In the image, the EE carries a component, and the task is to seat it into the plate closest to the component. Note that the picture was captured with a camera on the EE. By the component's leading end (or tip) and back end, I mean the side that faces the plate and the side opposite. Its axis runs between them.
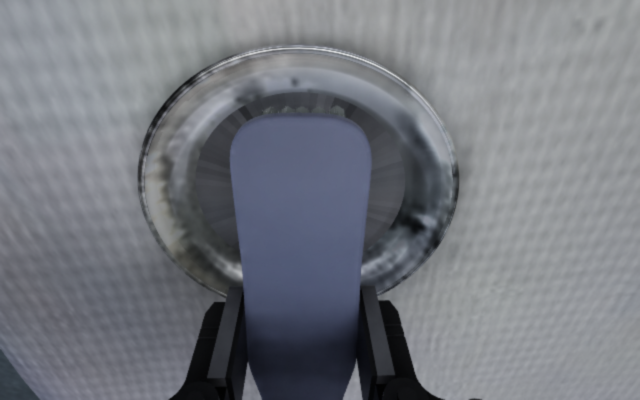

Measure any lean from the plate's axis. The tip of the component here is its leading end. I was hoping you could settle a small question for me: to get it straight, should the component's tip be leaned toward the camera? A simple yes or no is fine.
Yes
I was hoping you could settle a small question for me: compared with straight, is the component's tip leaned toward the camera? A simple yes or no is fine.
No
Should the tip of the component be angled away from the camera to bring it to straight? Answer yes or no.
no
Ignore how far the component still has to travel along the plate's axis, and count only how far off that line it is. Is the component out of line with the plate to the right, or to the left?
right
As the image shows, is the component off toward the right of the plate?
Yes
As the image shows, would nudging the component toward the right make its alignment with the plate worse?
Yes
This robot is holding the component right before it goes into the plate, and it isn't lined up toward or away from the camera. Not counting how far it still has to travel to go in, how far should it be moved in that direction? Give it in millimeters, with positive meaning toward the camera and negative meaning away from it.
-7.2 mm
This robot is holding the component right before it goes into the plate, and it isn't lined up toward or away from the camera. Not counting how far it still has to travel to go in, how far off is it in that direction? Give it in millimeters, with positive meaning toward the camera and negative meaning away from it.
+7.2 mm
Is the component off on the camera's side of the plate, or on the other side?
the camera's side
